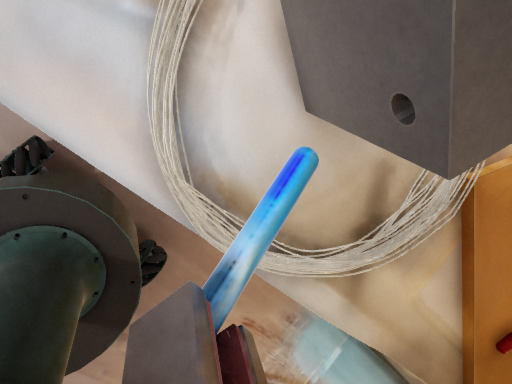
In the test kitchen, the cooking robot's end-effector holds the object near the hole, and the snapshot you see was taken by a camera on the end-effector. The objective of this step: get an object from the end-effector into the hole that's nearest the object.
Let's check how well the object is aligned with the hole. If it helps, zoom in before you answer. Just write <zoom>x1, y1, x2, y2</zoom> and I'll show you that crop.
<zoom>180, 0, 440, 260</zoom>
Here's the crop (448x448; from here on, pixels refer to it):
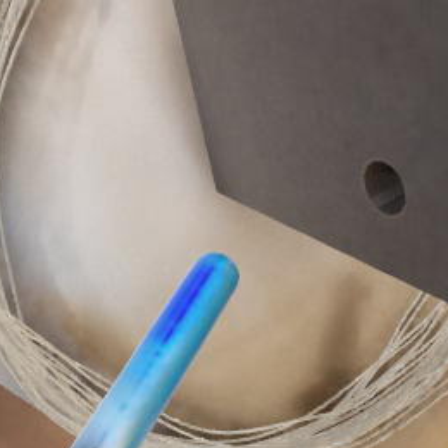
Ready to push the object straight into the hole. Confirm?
No. Tilt the object's rear end 23° up in the image and 20° farther from the camera, pivoting on its leading end. Move the object 2 mm down in the image. Then guide it straight in.
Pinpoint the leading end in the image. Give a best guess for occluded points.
(222,264)
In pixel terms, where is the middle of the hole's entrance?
(384,188)
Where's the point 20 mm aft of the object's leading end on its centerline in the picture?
(171,343)
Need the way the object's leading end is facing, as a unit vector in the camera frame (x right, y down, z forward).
[0.50, -0.73, 0.47]
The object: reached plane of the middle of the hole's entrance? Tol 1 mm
no
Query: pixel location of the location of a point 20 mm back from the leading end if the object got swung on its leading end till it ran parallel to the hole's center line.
(129,313)
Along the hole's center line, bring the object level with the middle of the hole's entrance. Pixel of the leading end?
(378,181)
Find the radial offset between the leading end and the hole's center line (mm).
2
